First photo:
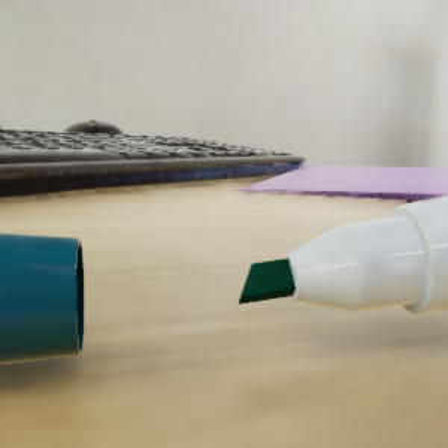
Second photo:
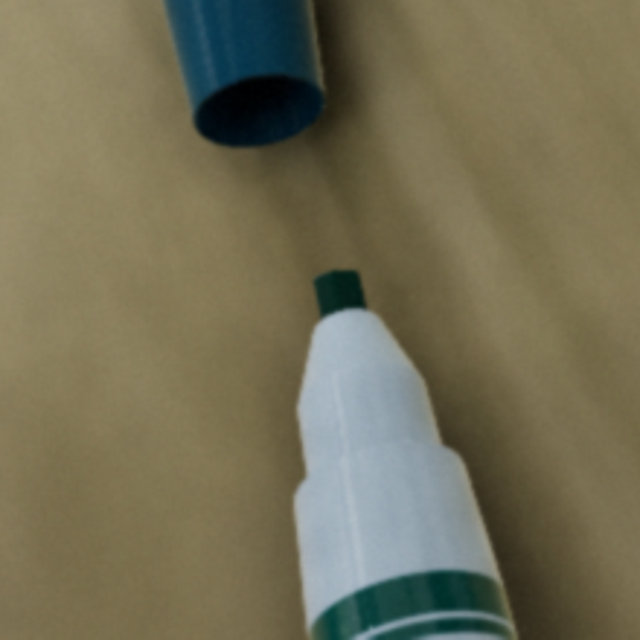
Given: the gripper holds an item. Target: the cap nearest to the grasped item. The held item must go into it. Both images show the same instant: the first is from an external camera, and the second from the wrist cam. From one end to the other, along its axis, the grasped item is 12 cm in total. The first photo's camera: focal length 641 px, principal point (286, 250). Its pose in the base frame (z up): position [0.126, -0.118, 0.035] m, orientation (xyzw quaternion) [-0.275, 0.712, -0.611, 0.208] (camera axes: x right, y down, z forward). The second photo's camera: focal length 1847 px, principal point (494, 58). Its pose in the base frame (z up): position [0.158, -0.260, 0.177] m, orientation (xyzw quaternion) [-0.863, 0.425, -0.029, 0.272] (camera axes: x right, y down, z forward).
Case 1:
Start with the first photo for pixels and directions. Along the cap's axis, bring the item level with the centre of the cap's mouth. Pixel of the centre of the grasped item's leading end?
(82, 295)
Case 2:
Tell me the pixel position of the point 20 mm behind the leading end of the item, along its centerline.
(377, 270)
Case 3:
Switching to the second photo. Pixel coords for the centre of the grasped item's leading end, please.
(330, 269)
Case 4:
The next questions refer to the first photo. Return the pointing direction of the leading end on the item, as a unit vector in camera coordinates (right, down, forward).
[-0.96, 0.13, -0.24]
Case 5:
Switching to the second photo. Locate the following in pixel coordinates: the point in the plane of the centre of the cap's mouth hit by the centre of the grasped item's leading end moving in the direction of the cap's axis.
(295, 105)
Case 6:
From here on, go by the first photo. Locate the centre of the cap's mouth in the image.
(80, 296)
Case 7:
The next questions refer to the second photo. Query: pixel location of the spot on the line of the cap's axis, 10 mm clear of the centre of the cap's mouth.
(276, 194)
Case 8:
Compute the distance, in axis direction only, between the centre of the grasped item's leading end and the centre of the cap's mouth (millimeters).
19.4
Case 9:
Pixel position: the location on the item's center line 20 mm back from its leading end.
(367, 446)
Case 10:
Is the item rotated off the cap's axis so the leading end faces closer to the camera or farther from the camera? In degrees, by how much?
7° farther
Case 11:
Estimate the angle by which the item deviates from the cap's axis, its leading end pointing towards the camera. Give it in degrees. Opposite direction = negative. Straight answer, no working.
-7
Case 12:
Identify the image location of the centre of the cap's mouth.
(259, 112)
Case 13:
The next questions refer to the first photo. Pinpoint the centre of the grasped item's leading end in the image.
(236, 291)
